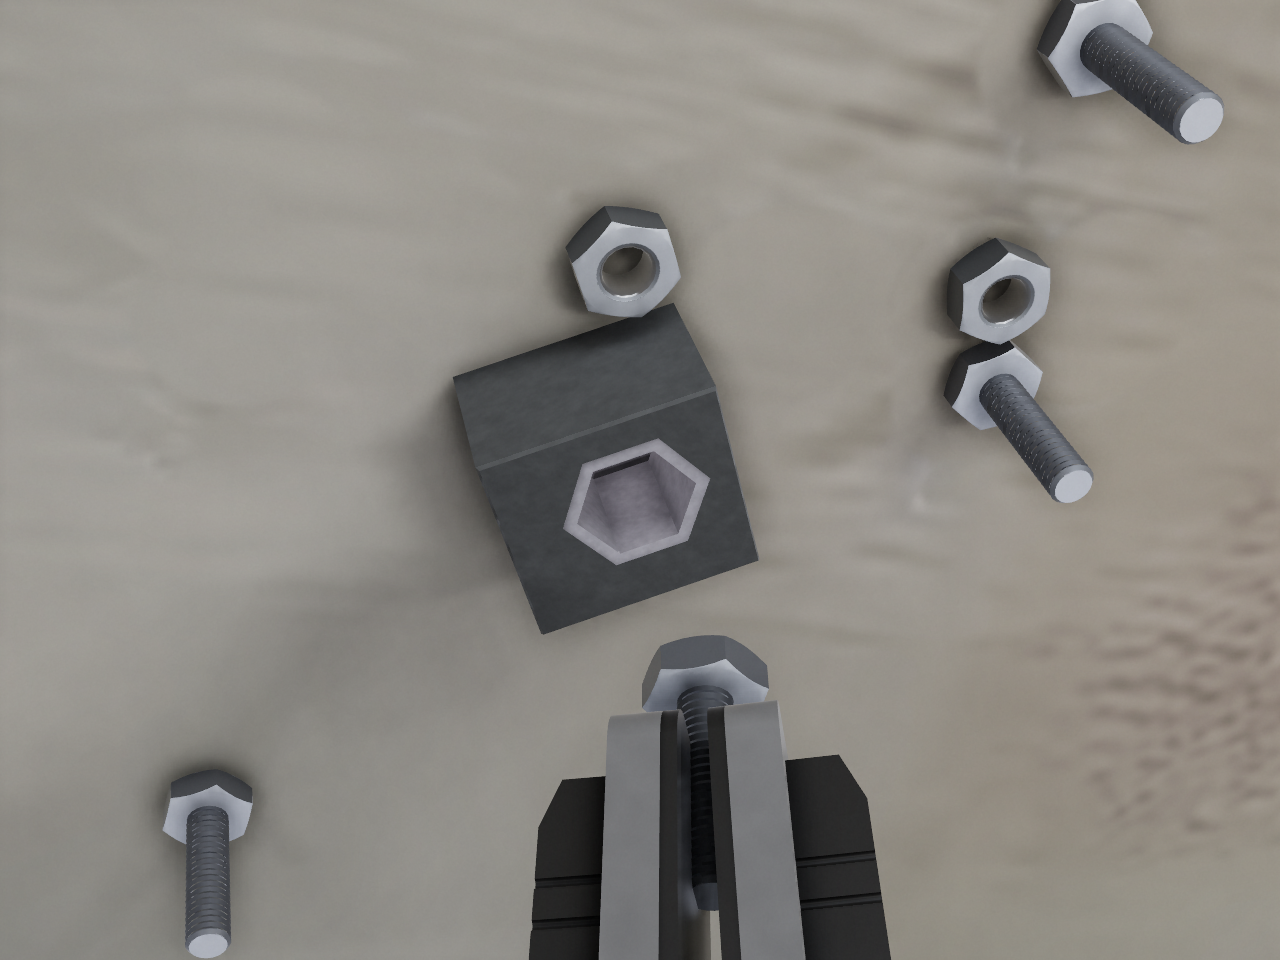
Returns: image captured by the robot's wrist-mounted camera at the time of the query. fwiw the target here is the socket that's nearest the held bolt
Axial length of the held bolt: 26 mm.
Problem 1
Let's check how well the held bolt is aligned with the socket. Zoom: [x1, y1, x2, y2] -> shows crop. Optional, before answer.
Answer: [270, 250, 980, 960]
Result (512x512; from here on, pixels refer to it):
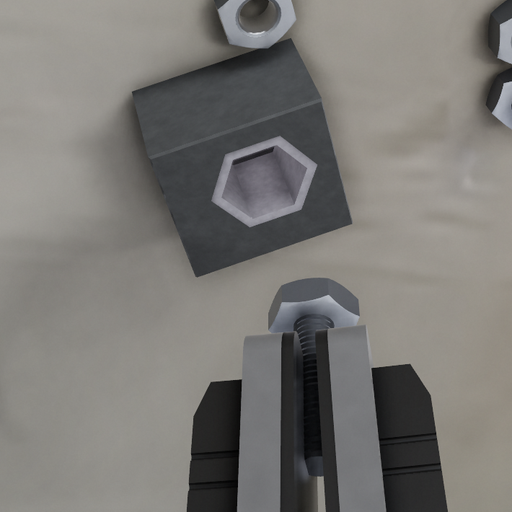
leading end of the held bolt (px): (312, 303)
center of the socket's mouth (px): (264, 182)
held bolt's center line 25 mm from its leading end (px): (319, 456)
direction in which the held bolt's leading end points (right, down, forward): [0.00, -0.70, 0.72]
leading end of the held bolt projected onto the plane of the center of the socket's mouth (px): (265, 181)

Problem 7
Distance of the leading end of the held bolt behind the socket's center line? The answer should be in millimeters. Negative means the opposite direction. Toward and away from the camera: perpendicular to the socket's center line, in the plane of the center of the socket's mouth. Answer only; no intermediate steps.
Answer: -0.3

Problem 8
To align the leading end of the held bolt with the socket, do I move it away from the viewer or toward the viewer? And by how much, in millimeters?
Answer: away, 0.3 mm

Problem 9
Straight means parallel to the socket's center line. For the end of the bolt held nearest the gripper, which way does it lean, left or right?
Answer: left

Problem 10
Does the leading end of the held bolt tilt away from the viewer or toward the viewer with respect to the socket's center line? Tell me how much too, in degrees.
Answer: toward, 4°

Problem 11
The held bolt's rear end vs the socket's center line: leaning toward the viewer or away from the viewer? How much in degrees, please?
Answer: away, 4°
